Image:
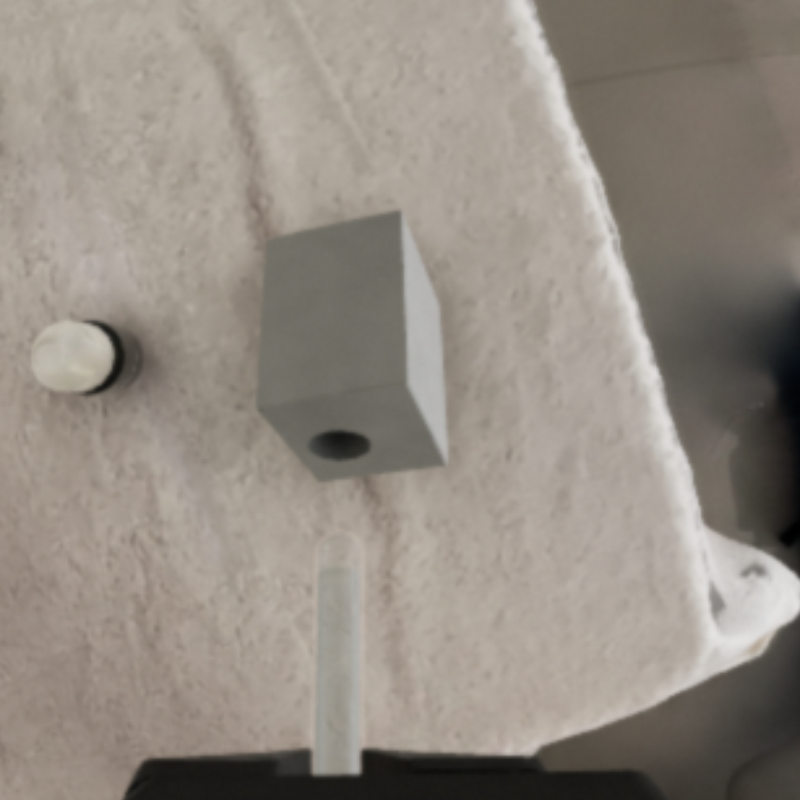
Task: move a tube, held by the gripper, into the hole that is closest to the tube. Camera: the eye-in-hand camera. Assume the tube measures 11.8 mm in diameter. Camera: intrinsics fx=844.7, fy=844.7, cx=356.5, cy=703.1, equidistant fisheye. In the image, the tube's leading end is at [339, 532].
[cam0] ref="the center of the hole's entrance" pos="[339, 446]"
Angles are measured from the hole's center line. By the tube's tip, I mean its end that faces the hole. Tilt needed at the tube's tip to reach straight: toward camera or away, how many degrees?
Toward, 3°

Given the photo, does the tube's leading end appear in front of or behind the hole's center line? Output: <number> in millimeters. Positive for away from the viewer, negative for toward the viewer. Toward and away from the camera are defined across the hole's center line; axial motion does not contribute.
-2

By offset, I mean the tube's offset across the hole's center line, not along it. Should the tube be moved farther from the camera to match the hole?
Yes

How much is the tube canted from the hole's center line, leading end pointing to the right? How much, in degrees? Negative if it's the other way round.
0
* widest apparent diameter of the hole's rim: 63 px
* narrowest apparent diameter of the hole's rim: 29 px
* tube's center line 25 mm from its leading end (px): [338, 631]
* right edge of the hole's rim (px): [371, 446]
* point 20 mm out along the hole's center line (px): [339, 518]
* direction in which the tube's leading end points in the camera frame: [0.01, -0.97, 0.24]
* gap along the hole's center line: 25 mm
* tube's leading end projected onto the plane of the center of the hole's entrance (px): [340, 442]
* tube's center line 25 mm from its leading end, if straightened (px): [339, 633]
